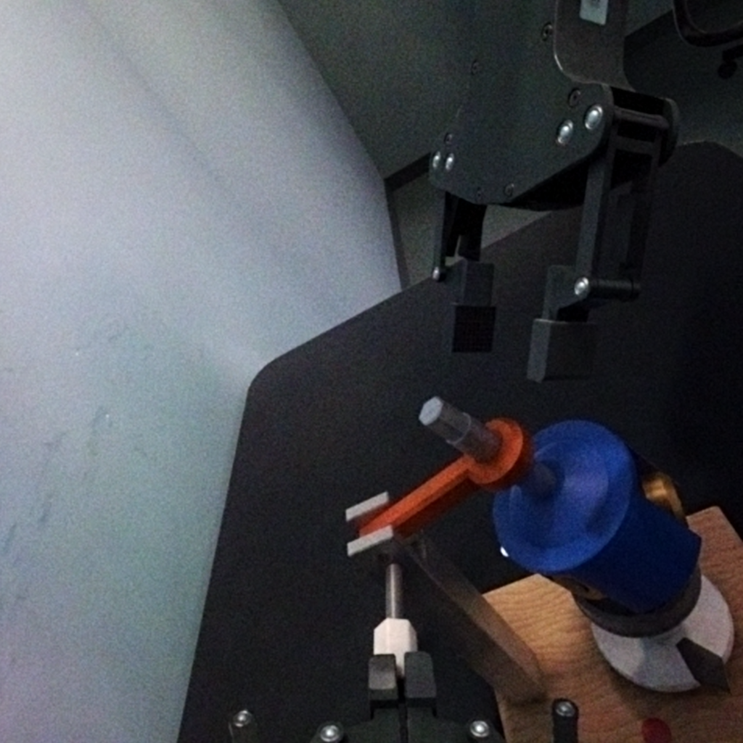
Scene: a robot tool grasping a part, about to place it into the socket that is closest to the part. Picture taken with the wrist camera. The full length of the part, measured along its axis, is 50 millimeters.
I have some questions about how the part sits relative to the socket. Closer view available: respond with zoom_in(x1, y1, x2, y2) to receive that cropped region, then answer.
zoom_in(330, 530, 440, 640)
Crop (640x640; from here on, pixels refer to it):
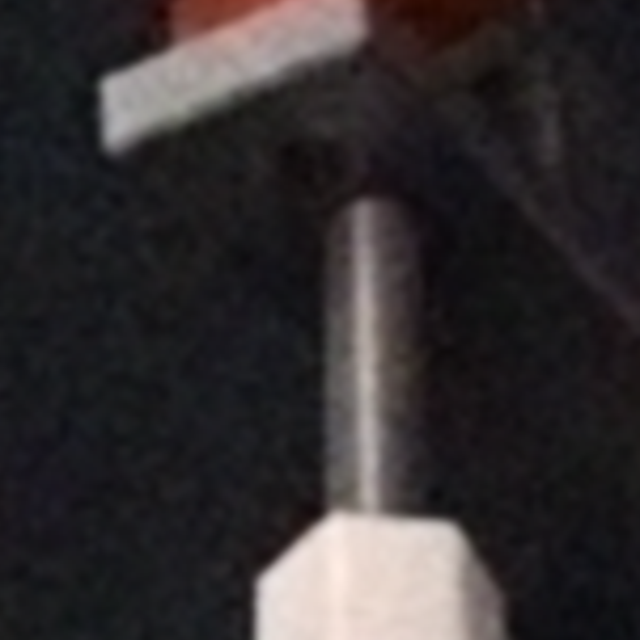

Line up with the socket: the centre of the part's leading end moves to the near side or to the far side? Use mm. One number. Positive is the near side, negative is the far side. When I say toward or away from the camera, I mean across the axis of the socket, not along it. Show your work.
Leading end at (372, 222), socket at (308, 170)
Gap along the axis ≈ 3.2 mm
Pushed straight in, it lands at (367, 181)
Its miss has a component of 16.2 px to the far side
Scale that way ≈ 8.92 px/mm
Offset = 16.2 / 8.92 = 1.8 mm
Answer: +1.8

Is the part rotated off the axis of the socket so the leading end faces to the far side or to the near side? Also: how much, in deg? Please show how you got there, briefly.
If it were straight, the part would be seen about 56° from end-on
It's seen about 46° from end-on
Its back end leans 56 - 46 = 10° to the near side, so its leading end points to the far side
Answer: far side, 10°

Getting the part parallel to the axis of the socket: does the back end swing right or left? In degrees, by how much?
right, 4°
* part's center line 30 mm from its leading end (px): (381, 614)
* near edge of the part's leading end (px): (369, 189)
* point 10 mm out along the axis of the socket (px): (321, 305)
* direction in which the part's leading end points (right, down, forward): [0.02, -0.46, 0.89]
